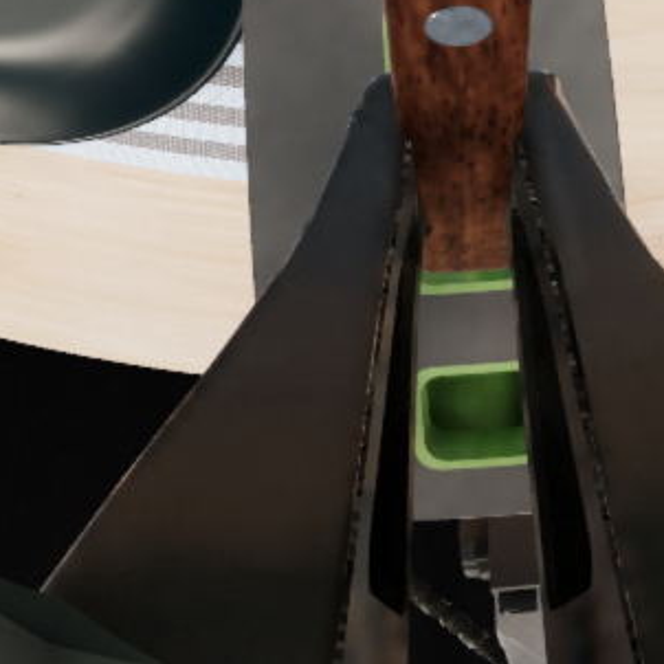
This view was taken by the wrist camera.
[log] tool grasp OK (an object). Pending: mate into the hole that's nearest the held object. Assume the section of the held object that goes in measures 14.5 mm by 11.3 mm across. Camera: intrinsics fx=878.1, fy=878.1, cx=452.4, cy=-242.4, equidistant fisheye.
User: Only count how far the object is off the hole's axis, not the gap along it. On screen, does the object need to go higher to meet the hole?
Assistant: No
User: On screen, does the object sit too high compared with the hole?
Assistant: Yes
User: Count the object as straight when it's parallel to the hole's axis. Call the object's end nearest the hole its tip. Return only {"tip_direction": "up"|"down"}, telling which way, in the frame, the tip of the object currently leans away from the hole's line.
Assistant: {"tip_direction": "down"}
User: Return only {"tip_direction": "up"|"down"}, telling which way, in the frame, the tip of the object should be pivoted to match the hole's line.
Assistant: {"tip_direction": "up"}
